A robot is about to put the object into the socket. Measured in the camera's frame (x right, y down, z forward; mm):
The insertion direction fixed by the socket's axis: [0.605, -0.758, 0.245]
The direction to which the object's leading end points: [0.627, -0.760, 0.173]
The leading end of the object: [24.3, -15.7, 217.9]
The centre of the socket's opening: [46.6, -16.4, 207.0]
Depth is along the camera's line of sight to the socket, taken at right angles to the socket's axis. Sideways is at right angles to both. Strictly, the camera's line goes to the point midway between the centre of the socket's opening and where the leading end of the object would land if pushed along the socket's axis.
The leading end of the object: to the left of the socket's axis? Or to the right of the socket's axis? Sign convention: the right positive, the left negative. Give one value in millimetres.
-18.2
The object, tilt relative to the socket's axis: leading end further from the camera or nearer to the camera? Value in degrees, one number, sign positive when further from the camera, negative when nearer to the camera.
-4
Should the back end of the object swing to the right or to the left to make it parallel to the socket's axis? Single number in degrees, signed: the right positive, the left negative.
1
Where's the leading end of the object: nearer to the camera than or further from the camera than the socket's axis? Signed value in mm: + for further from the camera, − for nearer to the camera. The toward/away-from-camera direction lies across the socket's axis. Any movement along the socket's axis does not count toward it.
12.5
